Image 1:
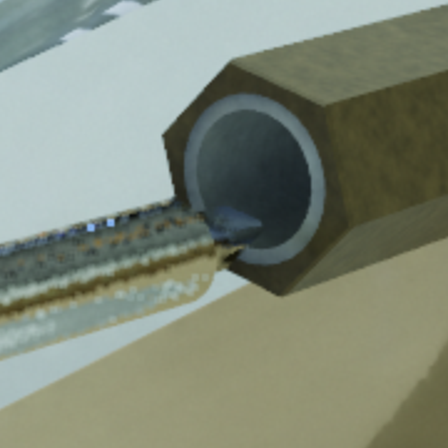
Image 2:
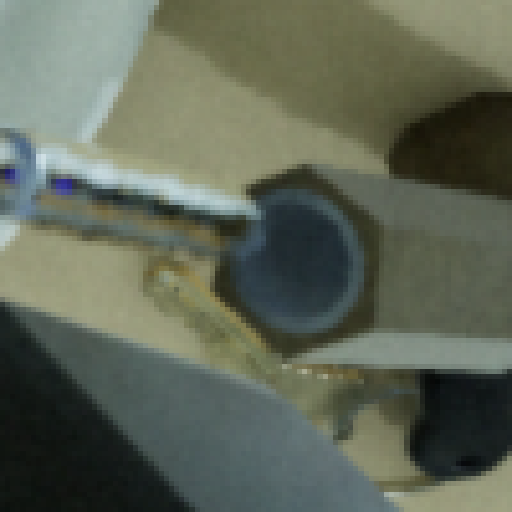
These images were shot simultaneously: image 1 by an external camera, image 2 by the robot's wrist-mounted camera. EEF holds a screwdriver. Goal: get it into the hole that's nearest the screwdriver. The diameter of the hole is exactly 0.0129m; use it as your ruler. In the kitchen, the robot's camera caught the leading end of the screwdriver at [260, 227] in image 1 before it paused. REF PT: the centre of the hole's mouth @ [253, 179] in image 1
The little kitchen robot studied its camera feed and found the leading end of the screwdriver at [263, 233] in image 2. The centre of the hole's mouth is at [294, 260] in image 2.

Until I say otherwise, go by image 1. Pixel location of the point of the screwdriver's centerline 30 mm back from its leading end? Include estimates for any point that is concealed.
[29, 293]

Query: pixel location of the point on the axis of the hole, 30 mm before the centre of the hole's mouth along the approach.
[37, 246]

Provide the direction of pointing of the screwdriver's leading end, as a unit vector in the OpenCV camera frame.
[0.72, -0.19, 0.67]

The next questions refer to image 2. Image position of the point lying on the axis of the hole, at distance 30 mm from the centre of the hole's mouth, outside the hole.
[155, 244]

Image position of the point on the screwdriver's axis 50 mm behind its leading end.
[40, 181]

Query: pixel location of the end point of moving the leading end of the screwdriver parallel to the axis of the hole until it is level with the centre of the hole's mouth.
[264, 234]

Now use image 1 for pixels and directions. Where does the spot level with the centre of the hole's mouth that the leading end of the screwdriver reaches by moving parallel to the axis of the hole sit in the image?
[262, 226]

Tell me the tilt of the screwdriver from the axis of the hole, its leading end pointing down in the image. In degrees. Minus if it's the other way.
2

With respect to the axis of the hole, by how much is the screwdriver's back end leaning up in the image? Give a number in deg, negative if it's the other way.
2

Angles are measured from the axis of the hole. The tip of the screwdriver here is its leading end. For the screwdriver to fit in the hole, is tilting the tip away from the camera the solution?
Yes

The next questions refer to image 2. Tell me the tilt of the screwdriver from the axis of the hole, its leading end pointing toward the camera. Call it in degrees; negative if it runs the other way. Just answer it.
-3

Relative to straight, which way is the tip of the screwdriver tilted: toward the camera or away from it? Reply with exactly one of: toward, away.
away
